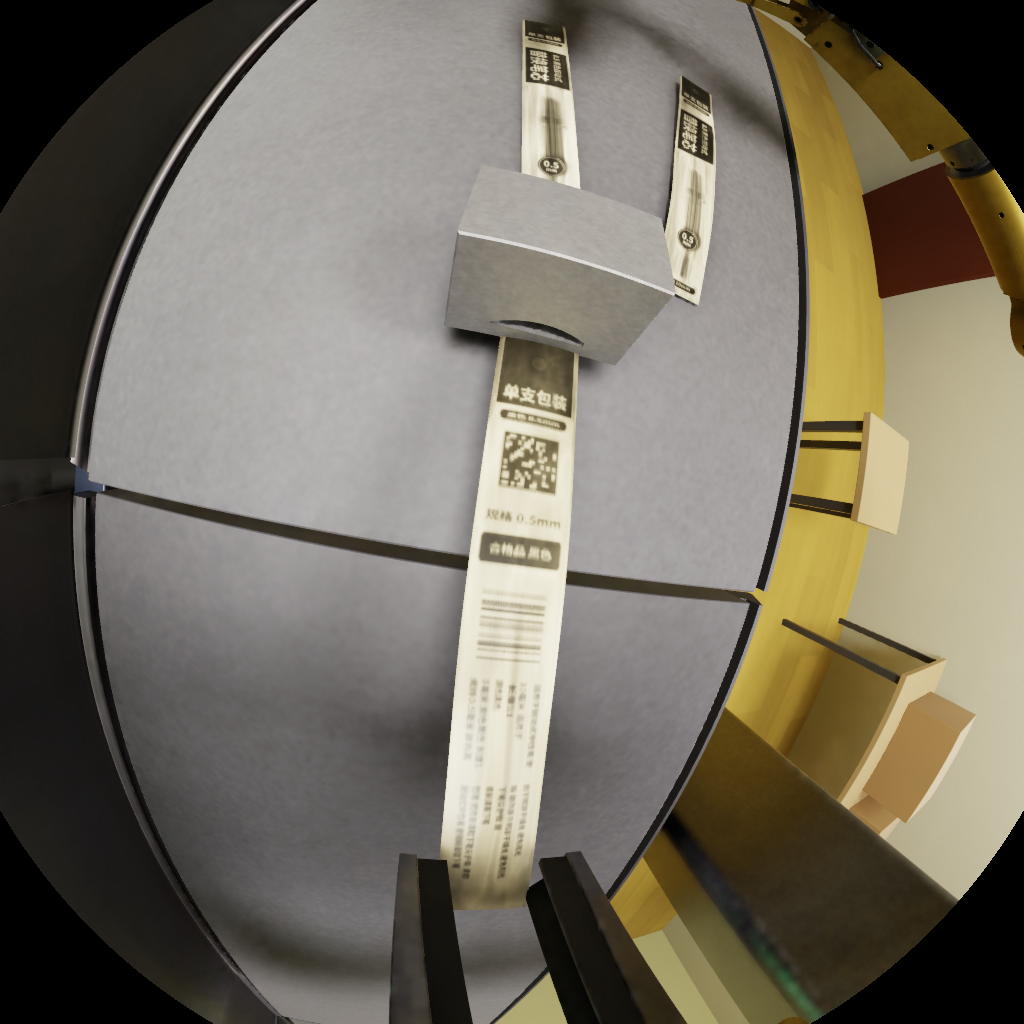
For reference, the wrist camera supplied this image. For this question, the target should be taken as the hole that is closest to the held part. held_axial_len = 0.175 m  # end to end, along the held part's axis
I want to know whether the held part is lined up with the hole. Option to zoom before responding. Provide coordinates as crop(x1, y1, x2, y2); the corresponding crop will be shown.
crop(340, 230, 730, 620)
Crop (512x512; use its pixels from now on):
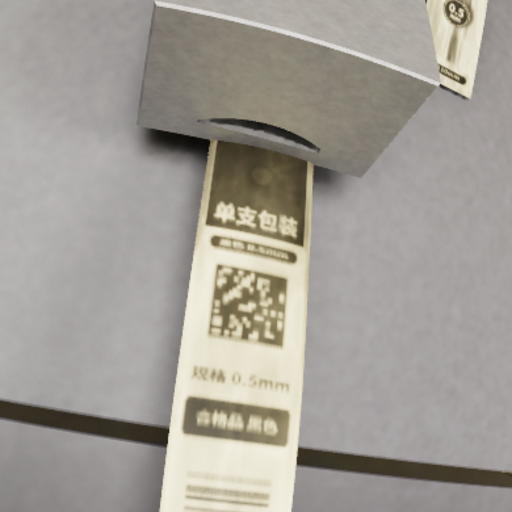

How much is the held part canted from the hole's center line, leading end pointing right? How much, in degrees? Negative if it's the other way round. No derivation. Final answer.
-1

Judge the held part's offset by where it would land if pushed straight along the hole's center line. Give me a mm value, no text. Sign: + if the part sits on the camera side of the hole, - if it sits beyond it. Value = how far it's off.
-6.2

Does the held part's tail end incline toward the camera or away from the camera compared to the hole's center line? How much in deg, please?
Toward, 1°

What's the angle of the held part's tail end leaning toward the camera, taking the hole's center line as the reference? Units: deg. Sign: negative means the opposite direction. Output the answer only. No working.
1

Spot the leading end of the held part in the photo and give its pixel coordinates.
[263, 149]

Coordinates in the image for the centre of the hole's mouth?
[261, 130]

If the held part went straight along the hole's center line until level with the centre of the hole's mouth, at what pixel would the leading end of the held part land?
[263, 146]

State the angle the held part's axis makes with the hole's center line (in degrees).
2°
